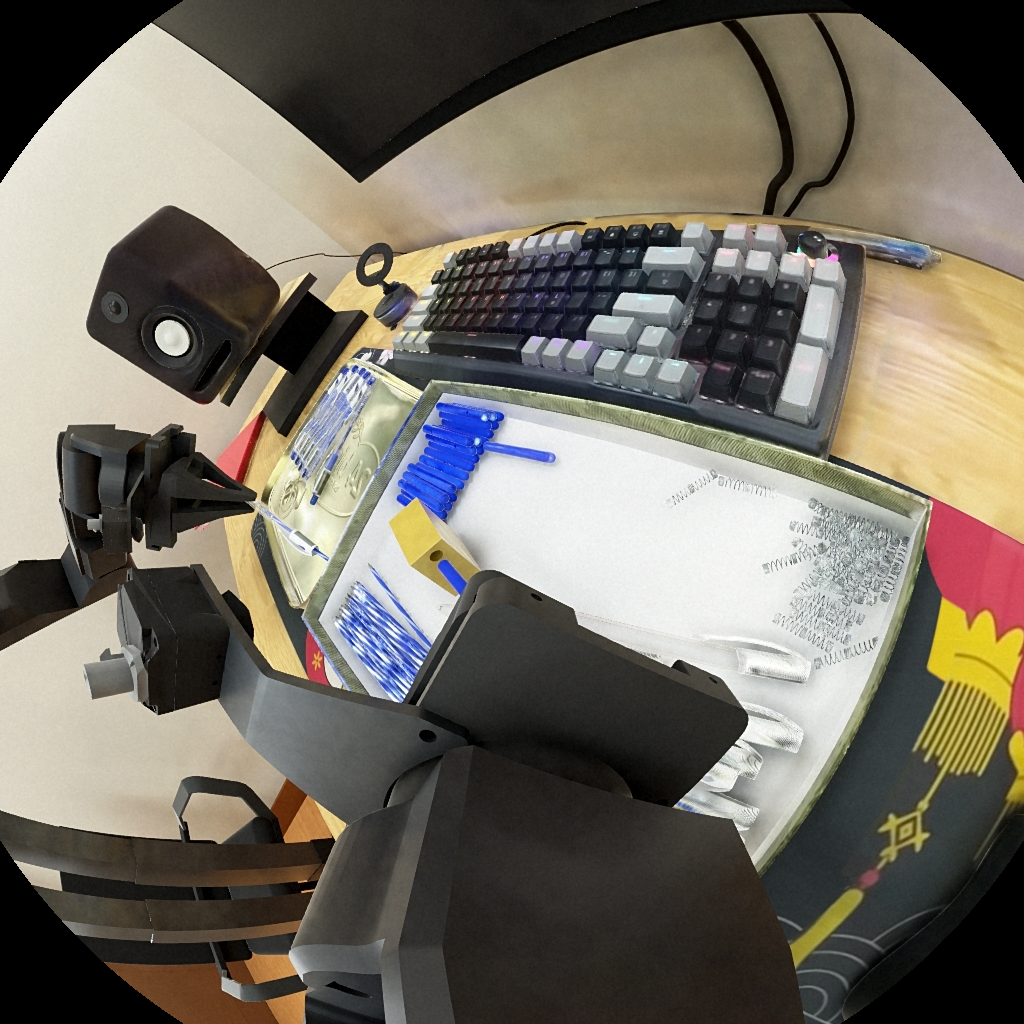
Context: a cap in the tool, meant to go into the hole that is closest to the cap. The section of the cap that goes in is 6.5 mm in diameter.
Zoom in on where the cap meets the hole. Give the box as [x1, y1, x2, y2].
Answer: [410, 510, 510, 610]
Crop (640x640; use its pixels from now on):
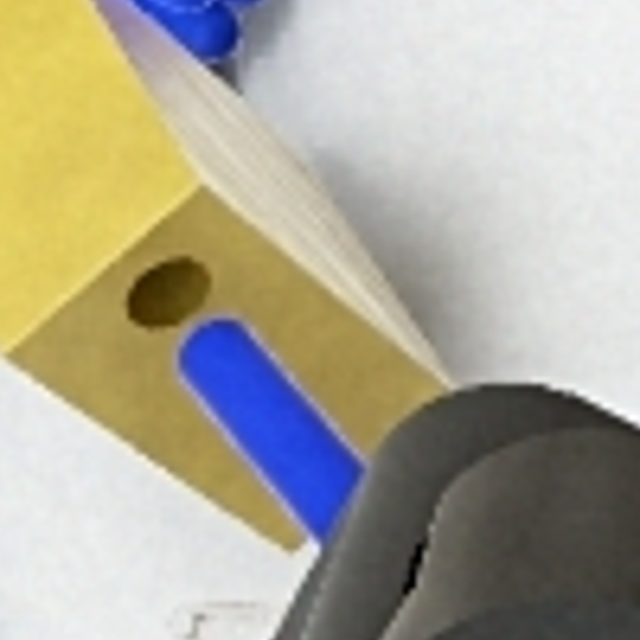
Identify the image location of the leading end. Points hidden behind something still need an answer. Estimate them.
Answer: (212, 350)
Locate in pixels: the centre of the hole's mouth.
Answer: (168, 294)
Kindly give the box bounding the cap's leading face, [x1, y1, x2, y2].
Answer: [175, 315, 249, 385]
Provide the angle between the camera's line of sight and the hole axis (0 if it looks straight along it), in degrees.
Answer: 48°
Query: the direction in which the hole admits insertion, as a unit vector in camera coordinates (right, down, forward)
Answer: [-0.49, -0.57, 0.66]
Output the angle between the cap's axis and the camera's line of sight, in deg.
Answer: 45°
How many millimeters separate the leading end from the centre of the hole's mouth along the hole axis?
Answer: 6.2 mm
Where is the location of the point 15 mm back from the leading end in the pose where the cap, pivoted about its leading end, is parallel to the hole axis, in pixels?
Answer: (290, 481)
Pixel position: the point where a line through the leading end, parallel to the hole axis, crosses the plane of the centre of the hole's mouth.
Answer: (183, 299)
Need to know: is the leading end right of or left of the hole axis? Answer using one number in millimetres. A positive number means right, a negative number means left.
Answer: 0.8
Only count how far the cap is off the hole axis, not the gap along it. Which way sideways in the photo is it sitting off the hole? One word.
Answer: right
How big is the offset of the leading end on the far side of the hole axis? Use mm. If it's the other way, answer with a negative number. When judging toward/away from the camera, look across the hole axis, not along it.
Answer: 1.4
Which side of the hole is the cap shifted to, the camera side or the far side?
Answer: The far side, 1.4 mm.
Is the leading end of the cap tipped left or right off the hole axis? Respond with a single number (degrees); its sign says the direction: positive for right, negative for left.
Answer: -7
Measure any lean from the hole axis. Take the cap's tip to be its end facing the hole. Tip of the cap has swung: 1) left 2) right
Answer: 1
